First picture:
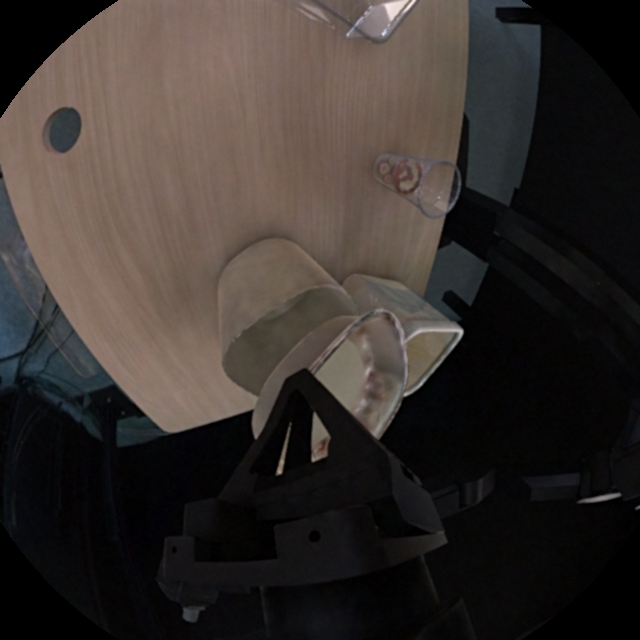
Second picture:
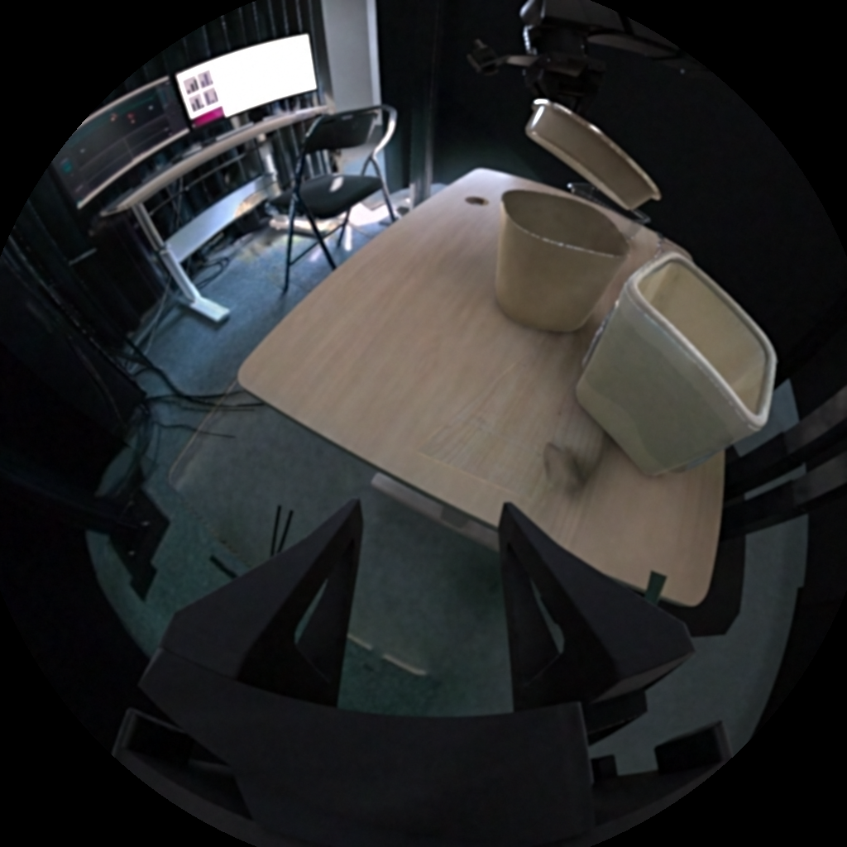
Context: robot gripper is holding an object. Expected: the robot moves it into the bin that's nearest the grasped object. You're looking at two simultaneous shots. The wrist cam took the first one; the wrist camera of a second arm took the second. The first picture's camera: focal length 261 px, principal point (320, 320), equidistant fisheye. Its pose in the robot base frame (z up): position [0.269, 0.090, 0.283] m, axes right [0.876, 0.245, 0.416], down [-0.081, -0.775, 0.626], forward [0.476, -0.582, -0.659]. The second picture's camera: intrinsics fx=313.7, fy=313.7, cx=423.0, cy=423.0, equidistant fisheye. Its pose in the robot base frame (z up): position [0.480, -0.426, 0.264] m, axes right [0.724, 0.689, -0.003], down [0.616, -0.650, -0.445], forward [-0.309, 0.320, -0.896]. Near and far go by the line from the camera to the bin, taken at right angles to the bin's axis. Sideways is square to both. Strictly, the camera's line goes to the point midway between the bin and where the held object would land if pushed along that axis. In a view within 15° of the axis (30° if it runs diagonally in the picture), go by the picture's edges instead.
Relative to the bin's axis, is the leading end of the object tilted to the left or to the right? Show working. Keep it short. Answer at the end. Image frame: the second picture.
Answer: Leading end at (577, 168)
30 mm back along its center line: (593, 148)
If it were straight, that would be at (584, 143)
The difference has a component of 10.7 px to the right
At about 1.0 px/mm, that's 10.7 / 1.0 = 10.7 mm
Its tail end leans asin(10.7 / 30) = 21° that way, so its leading end points to the left
Final answer: Left
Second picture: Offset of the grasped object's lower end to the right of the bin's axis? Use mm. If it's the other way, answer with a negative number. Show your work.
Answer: Leading end at (577, 168), bin at (566, 217)
Gap along the axis ≈ 58.4 mm
Pushed straight in, it lands at (564, 212)
Its miss has a component of 3.2 px to the left
Scale that way ≈ 0.91 px/mm
Offset = 3.2 / 0.91 = 3.5 mm
Final answer: -3.5
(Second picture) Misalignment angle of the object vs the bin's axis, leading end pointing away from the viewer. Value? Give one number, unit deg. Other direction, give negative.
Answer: -16
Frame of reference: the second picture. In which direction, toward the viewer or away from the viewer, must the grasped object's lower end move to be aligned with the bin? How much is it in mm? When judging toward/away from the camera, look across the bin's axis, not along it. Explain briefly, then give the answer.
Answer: The second picture: leading end at (577, 168), bin at (566, 217)
The first picture: leading end at (323, 395), bin at (302, 353)
Let g be the gap along the axis, d the offset away from the second picture's camera, and s the offset to the right in the second picture
s ≈ -3.6 mm
In the second picture it looks 58.8 mm out along the axis: 0.93 g + 0.36 d = 58.8
In the first picture it looks 39.2 mm out along the axis: 0.8 g - 0.59 d + 0.13 s = 39.2
Solving: g = 58.5 mm, d = 12.1 mm
Final answer: Toward, 12.1 mm
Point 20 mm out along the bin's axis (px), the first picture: (310, 368)
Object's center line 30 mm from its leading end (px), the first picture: (350, 412)
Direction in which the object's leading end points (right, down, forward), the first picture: [-0.69, -0.26, 0.68]
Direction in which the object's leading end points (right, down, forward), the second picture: [-0.43, 0.47, 0.77]
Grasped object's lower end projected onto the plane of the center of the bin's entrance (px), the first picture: (297, 347)
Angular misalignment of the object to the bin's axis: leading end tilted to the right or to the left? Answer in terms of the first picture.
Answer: Left
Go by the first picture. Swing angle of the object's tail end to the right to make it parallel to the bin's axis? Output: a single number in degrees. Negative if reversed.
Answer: -24
